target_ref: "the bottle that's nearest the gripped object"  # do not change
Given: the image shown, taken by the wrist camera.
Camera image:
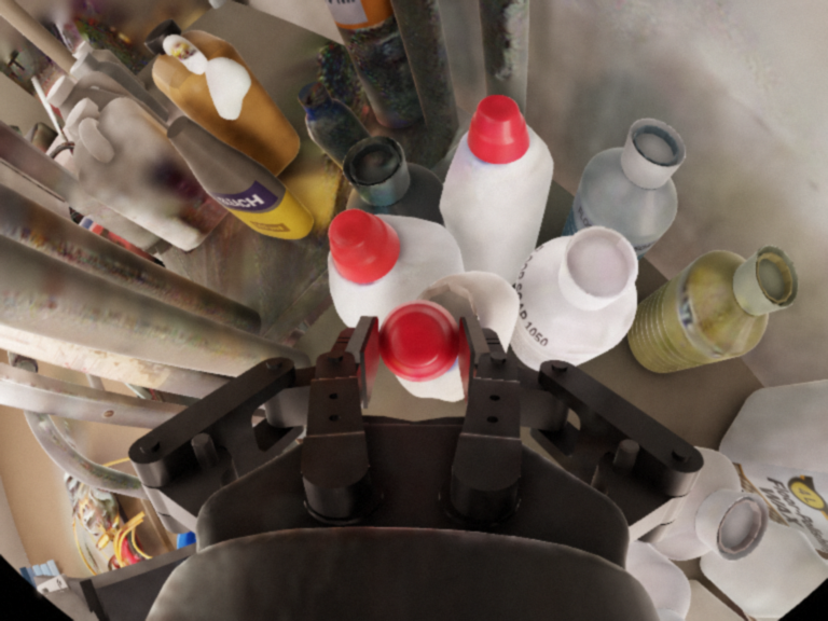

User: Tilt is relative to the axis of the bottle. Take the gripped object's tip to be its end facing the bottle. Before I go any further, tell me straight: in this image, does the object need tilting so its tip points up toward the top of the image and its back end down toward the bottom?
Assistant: No
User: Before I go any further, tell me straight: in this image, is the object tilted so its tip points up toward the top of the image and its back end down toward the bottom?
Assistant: Yes
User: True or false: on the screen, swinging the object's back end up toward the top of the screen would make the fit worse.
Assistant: False
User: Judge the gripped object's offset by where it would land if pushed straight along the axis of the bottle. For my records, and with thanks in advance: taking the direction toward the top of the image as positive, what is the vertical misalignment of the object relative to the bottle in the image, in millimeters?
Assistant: -13.1 mm
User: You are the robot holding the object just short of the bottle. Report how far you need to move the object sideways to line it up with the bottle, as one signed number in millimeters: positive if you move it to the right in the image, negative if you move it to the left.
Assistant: +10.8 mm
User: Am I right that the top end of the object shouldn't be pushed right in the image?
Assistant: Yes
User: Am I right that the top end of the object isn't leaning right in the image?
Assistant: No
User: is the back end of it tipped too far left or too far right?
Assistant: right
